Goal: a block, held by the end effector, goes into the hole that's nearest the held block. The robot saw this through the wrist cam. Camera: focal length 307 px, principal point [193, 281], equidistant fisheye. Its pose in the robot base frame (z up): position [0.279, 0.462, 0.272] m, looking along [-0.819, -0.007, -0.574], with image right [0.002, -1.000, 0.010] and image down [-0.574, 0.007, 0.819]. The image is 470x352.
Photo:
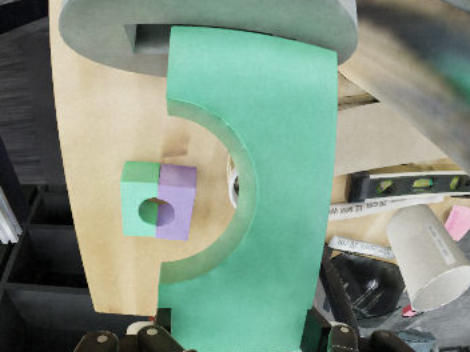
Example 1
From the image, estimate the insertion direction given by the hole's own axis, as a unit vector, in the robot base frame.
[0.82, -0.05, -0.57]
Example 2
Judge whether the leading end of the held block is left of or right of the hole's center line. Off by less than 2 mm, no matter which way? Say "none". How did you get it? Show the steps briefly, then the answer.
Leading end at [249, 48], hole at [207, 42]
Gap along the axis ≈ 1.5 mm
Pushed straight in, it lands at [249, 45]
Its miss has a component of 42.2 px right
Scale that way ≈ 2.08 px/mm
Offset = 42.2 / 2.08 = 20.3 mm
Final answer: right
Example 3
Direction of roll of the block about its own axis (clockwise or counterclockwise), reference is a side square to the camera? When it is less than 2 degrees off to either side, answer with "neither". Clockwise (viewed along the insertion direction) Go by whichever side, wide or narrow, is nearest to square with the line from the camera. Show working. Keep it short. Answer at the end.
Across its leading end, its midline runs from [171, 41] to [320, 62]
Square to the camera, that would run from [172, 47] to [325, 57]
So it's rolled about 12° clockwise
Final answer: clockwise
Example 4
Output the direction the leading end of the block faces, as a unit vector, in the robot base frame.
[0.81, -0.06, -0.58]
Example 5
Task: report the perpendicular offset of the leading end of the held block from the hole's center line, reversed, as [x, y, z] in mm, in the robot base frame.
[0.2, 20.2, -1.6]
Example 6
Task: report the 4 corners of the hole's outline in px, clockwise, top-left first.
[122, 24], [297, 39], [273, 64], [133, 54]
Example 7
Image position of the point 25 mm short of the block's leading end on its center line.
[247, 93]
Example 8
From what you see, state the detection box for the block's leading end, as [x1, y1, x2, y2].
[170, 24, 337, 72]
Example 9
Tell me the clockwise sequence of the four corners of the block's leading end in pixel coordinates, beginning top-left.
[170, 24], [337, 51], [306, 72], [171, 54]
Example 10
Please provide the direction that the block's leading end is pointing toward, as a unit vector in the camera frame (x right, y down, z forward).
[0.05, -0.94, -0.33]
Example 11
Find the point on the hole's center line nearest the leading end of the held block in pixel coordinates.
[207, 44]
